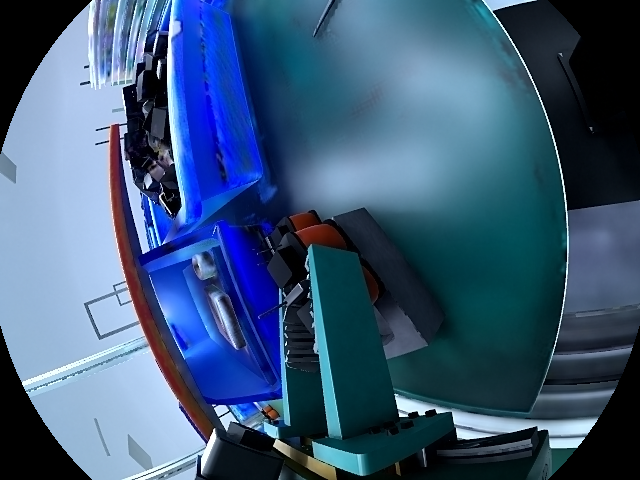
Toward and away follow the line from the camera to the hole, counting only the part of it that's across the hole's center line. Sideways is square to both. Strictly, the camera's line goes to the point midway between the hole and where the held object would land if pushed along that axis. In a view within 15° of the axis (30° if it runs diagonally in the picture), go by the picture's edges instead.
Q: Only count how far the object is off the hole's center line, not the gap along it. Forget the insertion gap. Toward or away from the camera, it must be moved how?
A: Away from the camera
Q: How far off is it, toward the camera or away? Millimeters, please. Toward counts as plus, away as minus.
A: +20.1 mm
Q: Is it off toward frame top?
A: Yes
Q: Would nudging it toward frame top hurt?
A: Yes
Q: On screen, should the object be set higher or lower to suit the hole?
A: lower
